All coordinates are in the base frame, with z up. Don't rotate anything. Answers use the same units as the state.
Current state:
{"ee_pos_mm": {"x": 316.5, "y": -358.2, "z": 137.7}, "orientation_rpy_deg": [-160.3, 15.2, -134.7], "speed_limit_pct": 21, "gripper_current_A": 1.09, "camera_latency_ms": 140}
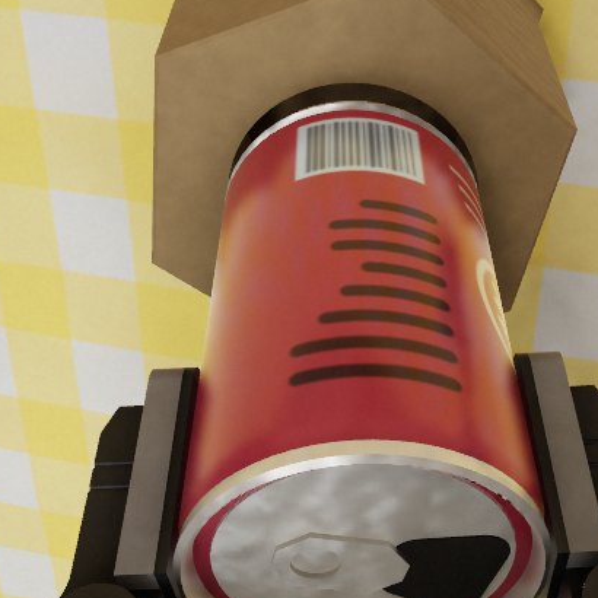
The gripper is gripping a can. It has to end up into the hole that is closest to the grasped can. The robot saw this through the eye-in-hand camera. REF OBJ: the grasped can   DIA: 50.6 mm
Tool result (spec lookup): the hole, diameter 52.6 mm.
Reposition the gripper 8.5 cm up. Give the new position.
{"x": 316.5, "y": -358.2, "z": 222.7}
